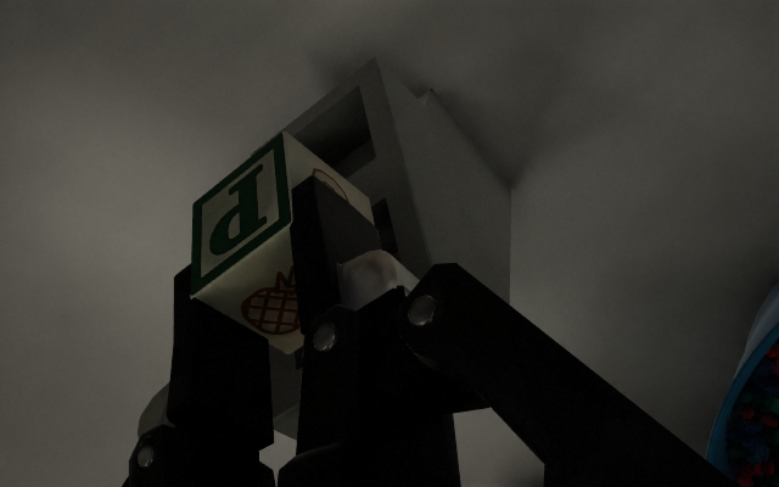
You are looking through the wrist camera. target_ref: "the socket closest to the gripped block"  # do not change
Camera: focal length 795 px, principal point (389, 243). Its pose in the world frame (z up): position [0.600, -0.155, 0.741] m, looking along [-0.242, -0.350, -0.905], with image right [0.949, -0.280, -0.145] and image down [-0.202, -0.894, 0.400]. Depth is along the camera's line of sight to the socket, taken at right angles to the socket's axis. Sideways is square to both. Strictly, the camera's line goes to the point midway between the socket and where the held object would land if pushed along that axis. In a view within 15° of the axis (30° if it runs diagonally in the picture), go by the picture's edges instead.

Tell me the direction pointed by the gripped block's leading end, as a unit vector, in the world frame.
[0.34, -0.82, -0.46]

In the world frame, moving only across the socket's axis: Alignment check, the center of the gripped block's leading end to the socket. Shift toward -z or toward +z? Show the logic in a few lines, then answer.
Move toward the bottom of the picture ≈ -0.4 mm, along [-0.69, -0.54, 0.48]
Move away from the viewer ≈ 3.3 mm, along [-0.64, 0.16, -0.75]
z: -0.4 × 0.48 + 3.3 × -0.75 = -2.7 mm
Answer: -z

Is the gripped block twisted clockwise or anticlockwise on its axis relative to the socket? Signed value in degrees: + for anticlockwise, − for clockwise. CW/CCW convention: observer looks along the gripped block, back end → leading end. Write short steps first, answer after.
Across its leading end, its midline runs from (285, 307) to (380, 241)
Matched to the socket, that would run from (285, 307) to (380, 241)
So it's rolled about 0°
Answer: 0

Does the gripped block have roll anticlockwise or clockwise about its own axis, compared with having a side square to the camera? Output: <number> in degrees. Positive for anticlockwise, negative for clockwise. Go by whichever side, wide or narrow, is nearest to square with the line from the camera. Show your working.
Across its leading end, its midline runs from (285, 307) to (380, 241)
Square to the camera, that would run from (295, 328) to (367, 223)
So it's rolled about 33° clockwise
Answer: -33

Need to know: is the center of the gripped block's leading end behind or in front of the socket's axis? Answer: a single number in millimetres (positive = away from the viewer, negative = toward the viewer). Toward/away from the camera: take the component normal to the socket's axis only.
-3.3

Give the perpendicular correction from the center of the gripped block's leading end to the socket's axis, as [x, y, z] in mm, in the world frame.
[-1.8, 0.7, -2.6]

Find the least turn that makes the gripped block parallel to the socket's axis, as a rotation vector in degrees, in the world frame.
[0, 0, -1]

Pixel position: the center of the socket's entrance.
(342, 281)

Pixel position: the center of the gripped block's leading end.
(331, 275)

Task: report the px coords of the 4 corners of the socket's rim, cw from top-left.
(286, 266), (385, 196), (409, 298), (296, 370)

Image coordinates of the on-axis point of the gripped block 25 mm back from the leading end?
(252, 222)

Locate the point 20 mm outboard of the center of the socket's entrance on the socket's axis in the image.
(284, 240)

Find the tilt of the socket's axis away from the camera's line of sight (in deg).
52 deg

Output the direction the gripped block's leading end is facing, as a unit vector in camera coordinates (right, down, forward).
[0.62, 0.48, 0.62]

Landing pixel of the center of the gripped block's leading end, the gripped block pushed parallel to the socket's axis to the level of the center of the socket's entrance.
(348, 287)
